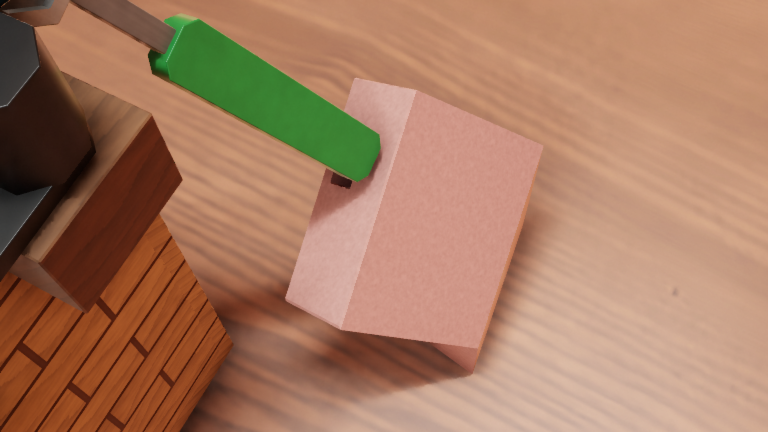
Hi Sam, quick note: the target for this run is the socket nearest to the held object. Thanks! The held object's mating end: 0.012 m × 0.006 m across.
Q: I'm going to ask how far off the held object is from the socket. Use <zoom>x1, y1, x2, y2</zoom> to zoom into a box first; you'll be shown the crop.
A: <zoom>150, 0, 450, 300</zoom>
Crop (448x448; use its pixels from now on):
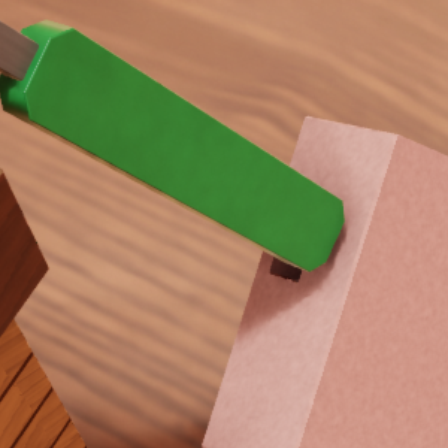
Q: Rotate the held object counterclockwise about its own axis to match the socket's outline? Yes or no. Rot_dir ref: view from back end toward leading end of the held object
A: yes
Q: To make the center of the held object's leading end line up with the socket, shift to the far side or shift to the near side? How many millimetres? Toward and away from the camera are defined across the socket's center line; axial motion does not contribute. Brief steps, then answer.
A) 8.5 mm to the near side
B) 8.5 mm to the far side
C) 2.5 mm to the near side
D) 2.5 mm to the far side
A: Leading end at (322, 236), socket at (295, 238)
Gap along the axis ≈ 2.5 mm
Pushed straight in, it lands at (333, 240)
Its miss has a component of 36.6 px to the near side
Scale that way ≈ 4.3 px/mm
Offset = 36.6 / 4.3 = 8.5 mm
So: B
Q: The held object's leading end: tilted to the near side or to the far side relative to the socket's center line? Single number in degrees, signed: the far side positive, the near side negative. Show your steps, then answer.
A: Leading end at (322, 236)
50 mm back along its center line: (94, 102)
If it were straight, that would be at (46, 144)
The difference has a component of 26.9 px to the near side
At about 4.25 px/mm, that's 26.9 / 4.25 = 6.3 mm
Its back end leans asin(6.3 / 50) = 7° that way, so its leading end points to the far side
So: +7
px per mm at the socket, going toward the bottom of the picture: 6.3
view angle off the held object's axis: 41°
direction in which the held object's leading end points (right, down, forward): [0.55, 0.28, 0.79]
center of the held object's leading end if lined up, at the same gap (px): (284, 234)
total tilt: 11°
